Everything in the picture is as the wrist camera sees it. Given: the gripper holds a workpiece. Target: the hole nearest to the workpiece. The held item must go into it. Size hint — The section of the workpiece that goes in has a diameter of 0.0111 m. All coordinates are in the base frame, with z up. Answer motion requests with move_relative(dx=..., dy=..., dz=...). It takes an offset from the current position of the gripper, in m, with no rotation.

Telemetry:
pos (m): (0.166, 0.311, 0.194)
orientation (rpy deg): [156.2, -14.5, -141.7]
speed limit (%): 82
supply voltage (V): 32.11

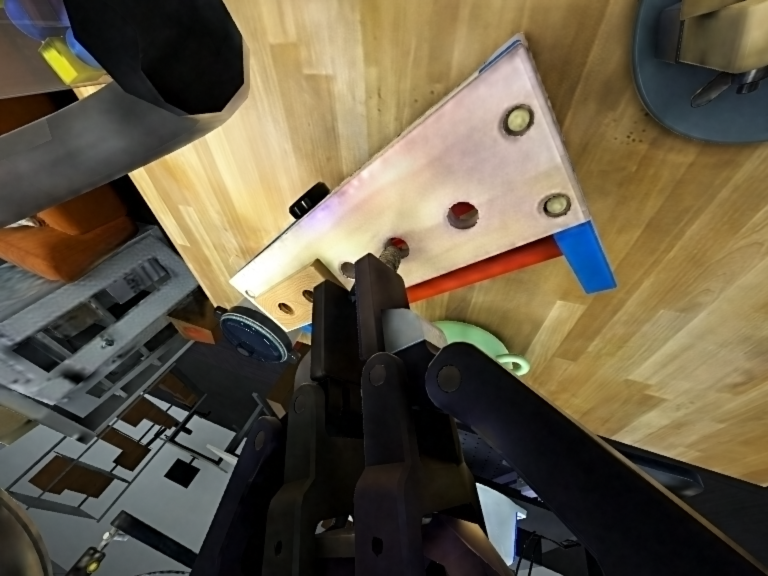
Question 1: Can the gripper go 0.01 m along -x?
move_relative(dx=-0.010, dy=0.000, dz=0.000)

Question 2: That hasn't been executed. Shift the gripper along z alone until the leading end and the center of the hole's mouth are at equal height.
move_relative(dx=0.000, dy=0.000, dz=-0.004)
